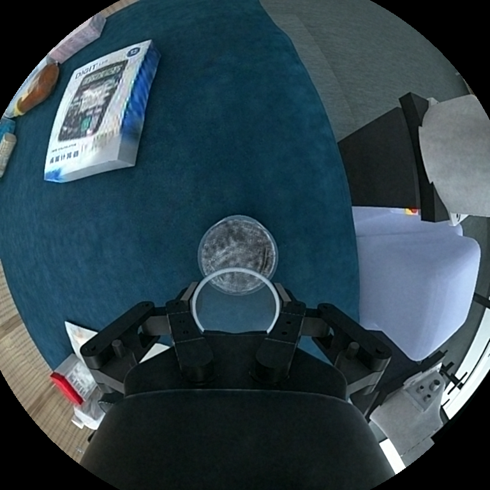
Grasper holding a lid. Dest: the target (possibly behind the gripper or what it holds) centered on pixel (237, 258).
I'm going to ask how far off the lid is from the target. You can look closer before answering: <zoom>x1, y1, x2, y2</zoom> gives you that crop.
<zoom>150, 170, 420, 440</zoom>
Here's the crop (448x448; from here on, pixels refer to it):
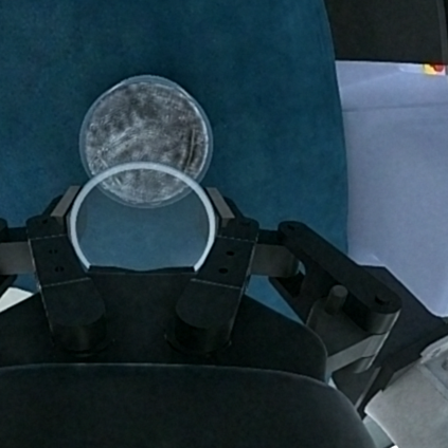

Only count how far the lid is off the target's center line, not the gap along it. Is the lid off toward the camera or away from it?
away

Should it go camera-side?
Yes.

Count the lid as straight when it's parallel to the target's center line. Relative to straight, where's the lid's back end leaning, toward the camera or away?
It's leaning toward the camera.

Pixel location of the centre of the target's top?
(145, 147)

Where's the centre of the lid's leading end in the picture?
(142, 226)

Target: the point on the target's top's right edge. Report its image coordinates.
(213, 151)

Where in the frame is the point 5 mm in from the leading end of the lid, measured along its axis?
(142, 231)

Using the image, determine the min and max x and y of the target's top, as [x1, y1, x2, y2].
[79, 79, 213, 208]

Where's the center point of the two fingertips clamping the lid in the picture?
(143, 207)

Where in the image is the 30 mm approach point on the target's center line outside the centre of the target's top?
(144, 171)

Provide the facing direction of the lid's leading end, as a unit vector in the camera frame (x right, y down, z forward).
[-0.03, -0.11, 0.99]

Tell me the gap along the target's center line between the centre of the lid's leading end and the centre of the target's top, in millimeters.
11

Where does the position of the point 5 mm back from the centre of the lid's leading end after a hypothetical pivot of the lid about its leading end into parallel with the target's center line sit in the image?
(142, 232)

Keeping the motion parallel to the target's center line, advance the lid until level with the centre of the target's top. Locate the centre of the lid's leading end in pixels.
(143, 213)
